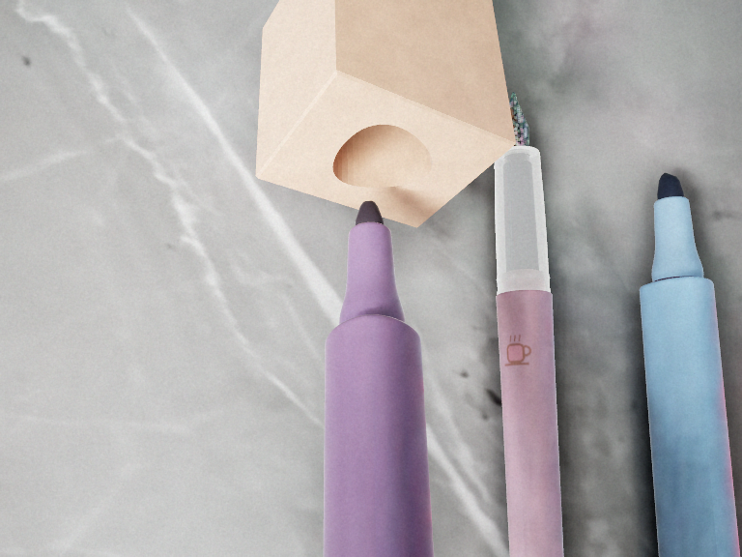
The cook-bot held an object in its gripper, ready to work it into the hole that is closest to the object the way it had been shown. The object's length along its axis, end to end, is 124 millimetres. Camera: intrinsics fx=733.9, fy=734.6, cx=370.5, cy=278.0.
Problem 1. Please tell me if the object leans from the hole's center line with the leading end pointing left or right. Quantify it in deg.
1° right

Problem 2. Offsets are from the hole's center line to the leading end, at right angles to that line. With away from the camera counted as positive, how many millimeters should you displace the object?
-3.7 mm

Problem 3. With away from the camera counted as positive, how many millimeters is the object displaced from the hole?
3.7 mm

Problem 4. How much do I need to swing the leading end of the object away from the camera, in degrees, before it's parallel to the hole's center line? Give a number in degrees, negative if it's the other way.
0

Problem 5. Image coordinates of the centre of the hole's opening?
(382, 160)

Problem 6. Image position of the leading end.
(369, 199)

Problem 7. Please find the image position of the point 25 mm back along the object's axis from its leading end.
(372, 328)

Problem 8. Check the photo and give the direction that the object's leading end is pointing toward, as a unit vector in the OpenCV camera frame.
[-0.02, -0.88, 0.48]

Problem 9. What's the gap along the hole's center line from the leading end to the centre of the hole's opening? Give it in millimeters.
5.7 mm

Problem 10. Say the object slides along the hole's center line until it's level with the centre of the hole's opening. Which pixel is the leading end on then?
(368, 173)

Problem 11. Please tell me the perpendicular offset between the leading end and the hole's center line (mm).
4.5

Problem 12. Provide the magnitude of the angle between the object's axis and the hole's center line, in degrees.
1
